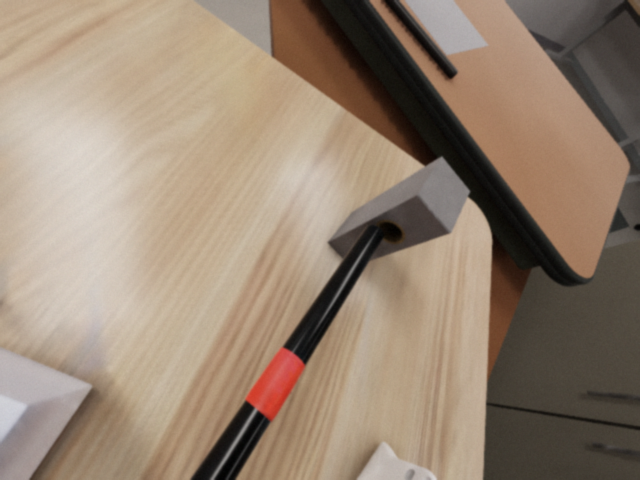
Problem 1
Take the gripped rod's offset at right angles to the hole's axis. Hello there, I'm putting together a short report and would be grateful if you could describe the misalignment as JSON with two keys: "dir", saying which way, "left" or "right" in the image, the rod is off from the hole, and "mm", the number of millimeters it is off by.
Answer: {"dir": "left", "mm": 7}
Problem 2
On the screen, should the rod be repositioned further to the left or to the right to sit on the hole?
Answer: It should be repositioned further to the right.
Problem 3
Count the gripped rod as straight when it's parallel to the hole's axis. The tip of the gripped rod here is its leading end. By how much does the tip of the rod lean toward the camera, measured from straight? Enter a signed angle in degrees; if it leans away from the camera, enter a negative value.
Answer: -3°
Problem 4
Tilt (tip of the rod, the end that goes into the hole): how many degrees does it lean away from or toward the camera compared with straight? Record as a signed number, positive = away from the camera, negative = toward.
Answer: 3°
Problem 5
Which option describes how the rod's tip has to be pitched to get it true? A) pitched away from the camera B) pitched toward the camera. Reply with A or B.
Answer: B
